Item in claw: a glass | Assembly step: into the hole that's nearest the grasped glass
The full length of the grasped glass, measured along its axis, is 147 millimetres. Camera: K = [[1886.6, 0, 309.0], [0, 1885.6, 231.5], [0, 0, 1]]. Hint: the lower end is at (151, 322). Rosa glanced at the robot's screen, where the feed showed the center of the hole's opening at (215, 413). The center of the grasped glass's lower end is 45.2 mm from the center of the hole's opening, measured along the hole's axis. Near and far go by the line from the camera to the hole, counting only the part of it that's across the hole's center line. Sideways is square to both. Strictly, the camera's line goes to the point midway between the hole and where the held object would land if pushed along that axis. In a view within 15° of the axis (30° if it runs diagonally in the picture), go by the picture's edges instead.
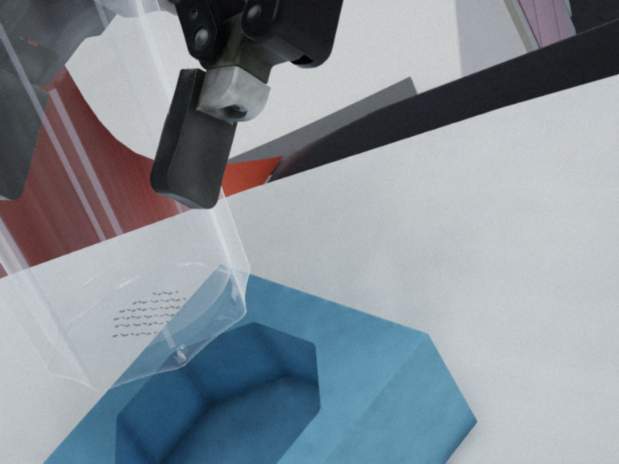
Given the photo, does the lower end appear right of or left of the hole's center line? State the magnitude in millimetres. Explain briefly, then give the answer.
Lower end at (151, 322), hole at (215, 413)
Gap along the axis ≈ 45.2 mm
Pushed straight in, it lands at (215, 414)
Its miss has a component of 0.6 px left
Scale that way ≈ 3.1 px/mm
Offset = 0.6 / 3.1 = 0.2 mm
Answer: Left, 0.2 mm
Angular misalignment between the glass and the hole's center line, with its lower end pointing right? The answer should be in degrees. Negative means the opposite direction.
-8
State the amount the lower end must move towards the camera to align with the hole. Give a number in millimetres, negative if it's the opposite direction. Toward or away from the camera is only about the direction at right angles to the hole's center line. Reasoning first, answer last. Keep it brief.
Lower end at (151, 322), hole at (215, 413)
Gap along the axis ≈ 45.2 mm
Pushed straight in, it lands at (215, 414)
Its miss has a component of 0.8 px closer to the camera
Scale that way ≈ 1.98 px/mm
Offset = 0.8 / 1.98 = 0.4 mm
Answer: -0.4
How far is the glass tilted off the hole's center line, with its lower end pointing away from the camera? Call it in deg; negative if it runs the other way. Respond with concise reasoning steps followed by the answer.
If it were straight, the glass would be seen about 53° from end-on
It's seen about 62° from end-on
Its tail end leans 62 - 53 = 9° farther from the camera, so its lower end points closer to the camera
Answer: -9
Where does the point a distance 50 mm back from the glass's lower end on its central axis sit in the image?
(87, 188)
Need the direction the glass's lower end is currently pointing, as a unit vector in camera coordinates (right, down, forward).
[0.34, 0.82, 0.46]
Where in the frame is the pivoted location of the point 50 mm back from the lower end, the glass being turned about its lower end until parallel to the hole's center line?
(73, 210)
